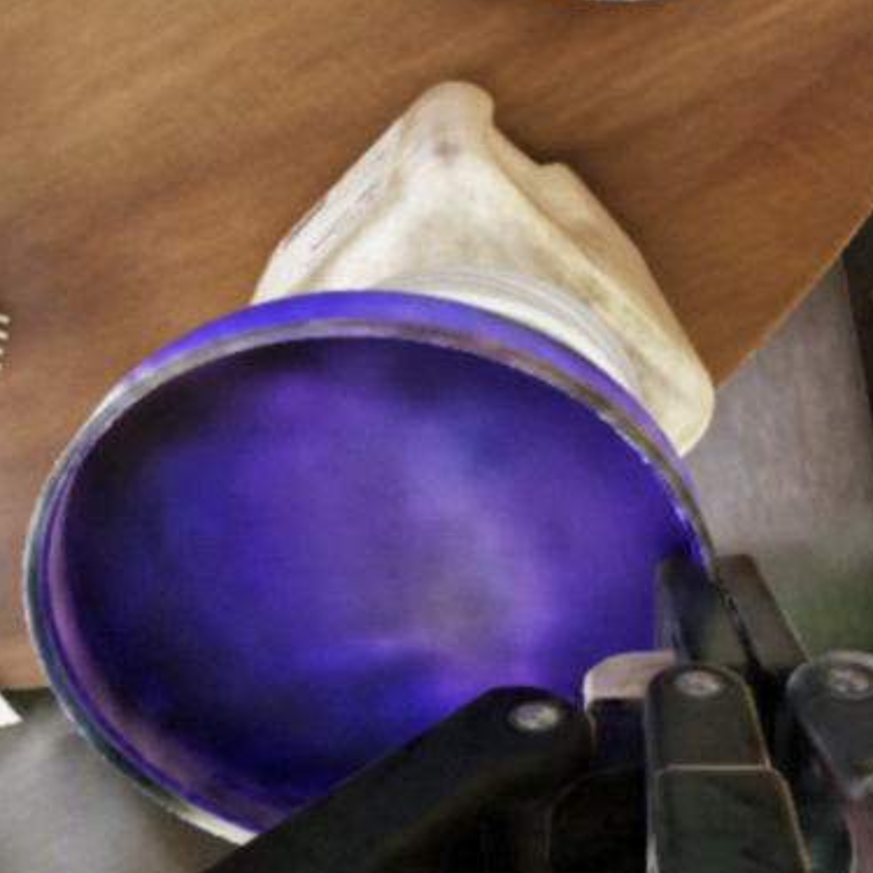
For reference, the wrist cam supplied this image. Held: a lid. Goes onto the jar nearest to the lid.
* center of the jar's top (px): (460, 478)
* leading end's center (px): (381, 591)
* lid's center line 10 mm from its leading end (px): (373, 633)
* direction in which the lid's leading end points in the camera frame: [0.05, -0.58, 0.82]
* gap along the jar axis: 77.5 mm
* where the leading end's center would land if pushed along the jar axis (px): (397, 391)
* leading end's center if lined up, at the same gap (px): (468, 697)
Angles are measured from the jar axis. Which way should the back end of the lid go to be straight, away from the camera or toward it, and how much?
Toward the camera, 5.0 degrees.
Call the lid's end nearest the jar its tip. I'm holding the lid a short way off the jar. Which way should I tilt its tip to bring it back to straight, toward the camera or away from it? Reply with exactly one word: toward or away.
away
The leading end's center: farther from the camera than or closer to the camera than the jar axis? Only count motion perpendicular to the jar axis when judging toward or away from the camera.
closer
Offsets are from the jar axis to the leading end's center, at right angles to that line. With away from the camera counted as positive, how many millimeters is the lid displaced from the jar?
-20.6 mm
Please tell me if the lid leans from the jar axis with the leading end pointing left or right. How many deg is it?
right, 4.2°
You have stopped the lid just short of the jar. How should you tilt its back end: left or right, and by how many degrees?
Right, 4.2°
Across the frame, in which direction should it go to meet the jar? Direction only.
right
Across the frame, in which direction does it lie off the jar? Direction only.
left
